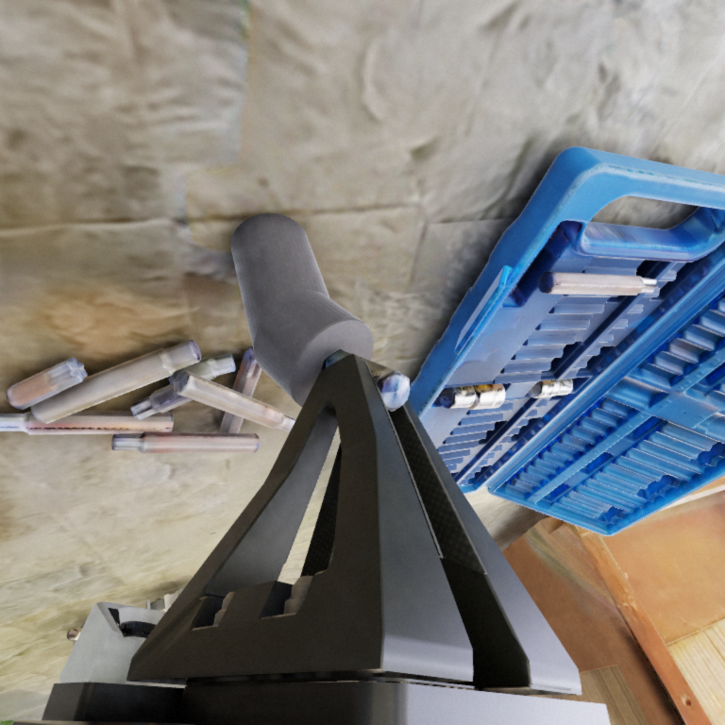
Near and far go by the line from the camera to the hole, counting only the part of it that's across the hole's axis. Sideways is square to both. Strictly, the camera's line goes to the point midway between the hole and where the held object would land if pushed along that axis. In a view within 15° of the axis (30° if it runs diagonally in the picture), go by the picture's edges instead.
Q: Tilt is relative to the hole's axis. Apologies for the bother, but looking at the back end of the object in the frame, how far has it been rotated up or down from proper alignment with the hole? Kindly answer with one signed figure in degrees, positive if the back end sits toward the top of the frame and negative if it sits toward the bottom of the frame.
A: +8°

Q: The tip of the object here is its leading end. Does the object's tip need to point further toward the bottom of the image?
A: No

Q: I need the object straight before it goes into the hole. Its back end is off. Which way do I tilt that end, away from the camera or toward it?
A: Away from the camera.

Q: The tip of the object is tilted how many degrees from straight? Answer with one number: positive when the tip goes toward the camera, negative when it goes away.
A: -22°
